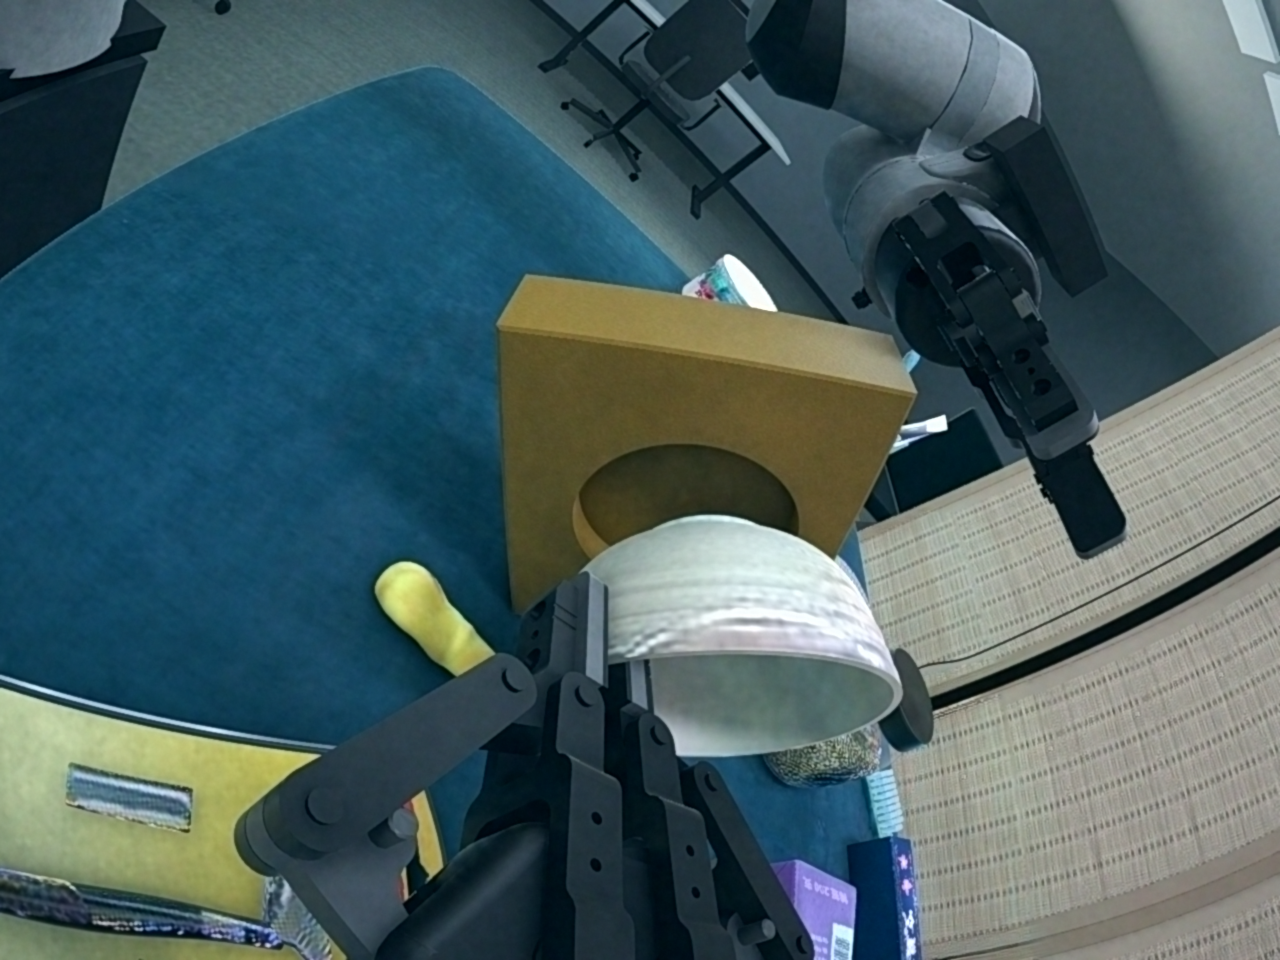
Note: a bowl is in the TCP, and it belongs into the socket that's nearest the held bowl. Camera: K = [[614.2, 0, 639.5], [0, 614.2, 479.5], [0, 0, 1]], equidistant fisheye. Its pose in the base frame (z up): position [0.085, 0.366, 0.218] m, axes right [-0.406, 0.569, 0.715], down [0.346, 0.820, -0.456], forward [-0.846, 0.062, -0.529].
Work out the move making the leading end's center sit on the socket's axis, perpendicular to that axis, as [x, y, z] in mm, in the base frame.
[2.0, -3.9, -7.1]
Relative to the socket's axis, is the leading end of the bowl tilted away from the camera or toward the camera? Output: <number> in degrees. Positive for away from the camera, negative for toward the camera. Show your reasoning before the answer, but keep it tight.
If it were straight, the bowl would be seen about 50° from end-on
It's seen about 59° from end-on
Its back end leans 59 - 50 = 9° away from the camera, so its leading end points toward the camera
So: -9
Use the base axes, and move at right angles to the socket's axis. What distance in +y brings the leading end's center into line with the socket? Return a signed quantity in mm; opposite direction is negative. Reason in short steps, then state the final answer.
Move right ≈ -8.2 mm, along [-0.31, 0.59, 0.74]
Move away from the camera ≈ 1.5 mm, along [-0.34, 0.66, -0.67]
y: -8.2 × 0.59 + 1.5 × 0.66 = -3.8 mm
So: -3.8
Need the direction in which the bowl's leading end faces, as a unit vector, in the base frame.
[-0.80, -0.59, 0.06]
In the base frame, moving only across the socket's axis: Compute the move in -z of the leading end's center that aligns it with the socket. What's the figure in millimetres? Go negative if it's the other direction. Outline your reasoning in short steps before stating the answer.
Move right ≈ -8.2 mm, along [-0.31, 0.59, 0.74]
Move away from the camera ≈ 1.5 mm, along [-0.34, 0.66, -0.67]
z: -8.2 × 0.74 + 1.5 × -0.67 = -7.1 mm
So: 7.1
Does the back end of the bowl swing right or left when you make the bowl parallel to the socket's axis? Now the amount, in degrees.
3° left
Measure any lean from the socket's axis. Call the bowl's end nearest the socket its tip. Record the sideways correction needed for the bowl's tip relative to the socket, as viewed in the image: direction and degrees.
Right, 3°
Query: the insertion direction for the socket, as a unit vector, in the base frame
[-0.89, -0.46, 0.00]
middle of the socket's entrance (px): (685, 531)
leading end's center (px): (706, 554)
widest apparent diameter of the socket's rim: 227 px
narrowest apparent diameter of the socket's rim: 153 px
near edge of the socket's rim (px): (687, 443)
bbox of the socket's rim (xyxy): [572, 443, 799, 597]
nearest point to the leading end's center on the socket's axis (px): (683, 556)
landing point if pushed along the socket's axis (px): (707, 529)
